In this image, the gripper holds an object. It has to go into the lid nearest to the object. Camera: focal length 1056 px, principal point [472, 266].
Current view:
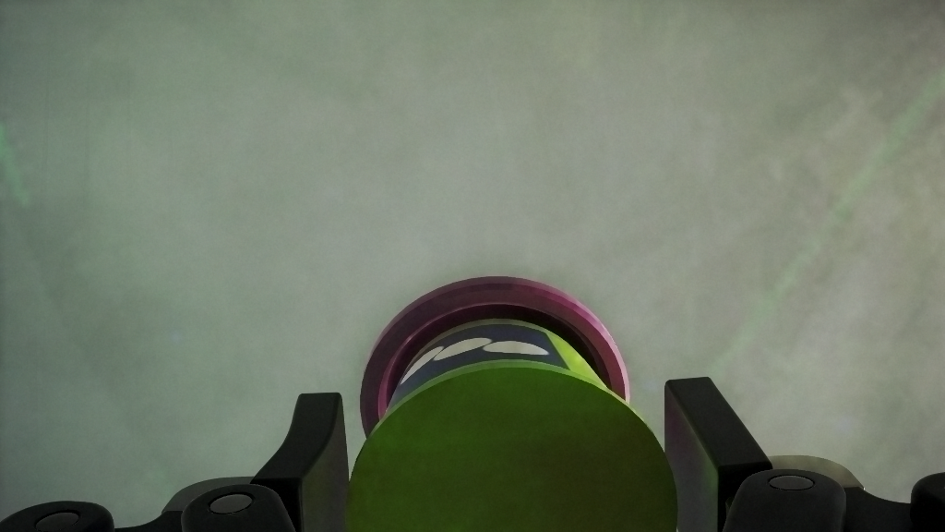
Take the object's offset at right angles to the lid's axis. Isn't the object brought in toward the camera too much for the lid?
Yes
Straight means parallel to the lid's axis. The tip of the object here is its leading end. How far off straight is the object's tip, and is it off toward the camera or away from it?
5°, away from the camera
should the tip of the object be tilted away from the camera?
no
